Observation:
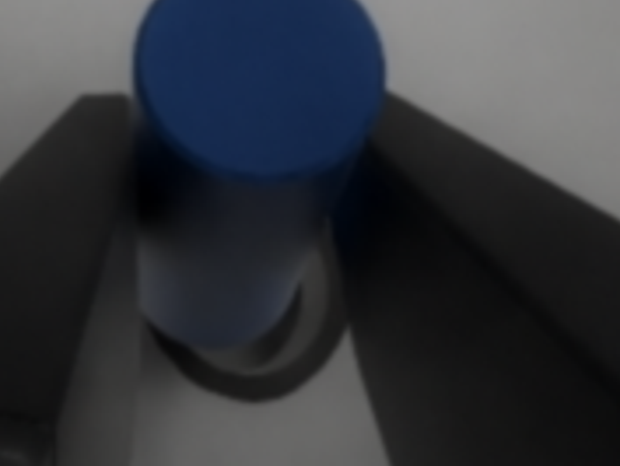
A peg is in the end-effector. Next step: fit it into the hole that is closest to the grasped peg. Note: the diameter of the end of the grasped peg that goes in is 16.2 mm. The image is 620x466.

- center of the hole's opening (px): (248, 284)
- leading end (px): (211, 264)
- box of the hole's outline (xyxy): [164, 197, 329, 375]
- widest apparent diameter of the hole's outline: 180 px
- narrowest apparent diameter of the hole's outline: 162 px
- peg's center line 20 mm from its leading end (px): (225, 200)
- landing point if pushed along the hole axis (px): (199, 267)
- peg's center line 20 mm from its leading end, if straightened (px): (282, 246)
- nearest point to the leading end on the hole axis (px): (262, 281)
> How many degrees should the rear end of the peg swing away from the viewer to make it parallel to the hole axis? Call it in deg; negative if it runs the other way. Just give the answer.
11
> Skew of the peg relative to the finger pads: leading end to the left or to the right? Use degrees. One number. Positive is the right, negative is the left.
0
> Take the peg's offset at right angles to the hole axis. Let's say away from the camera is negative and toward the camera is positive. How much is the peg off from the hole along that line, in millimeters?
+4.6 mm
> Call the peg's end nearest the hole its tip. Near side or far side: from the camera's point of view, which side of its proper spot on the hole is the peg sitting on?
Near side
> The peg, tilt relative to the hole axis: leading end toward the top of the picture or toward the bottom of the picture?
down
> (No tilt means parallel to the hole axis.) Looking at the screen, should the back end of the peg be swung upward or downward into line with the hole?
downward
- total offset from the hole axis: 5.3 mm
